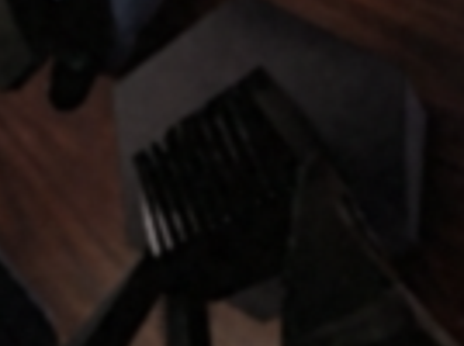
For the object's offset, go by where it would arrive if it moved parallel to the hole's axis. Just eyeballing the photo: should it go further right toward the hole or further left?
It should go further left.

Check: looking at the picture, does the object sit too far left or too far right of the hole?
Too far right

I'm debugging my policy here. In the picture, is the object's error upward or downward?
Downward

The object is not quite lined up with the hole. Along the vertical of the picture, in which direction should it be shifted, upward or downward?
Upward

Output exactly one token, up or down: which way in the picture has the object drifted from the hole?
down

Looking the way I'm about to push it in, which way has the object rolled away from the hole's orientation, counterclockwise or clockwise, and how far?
Clockwise, 3°.

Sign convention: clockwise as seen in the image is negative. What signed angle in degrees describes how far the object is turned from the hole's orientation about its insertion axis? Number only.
-3

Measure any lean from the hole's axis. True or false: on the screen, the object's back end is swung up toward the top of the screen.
False
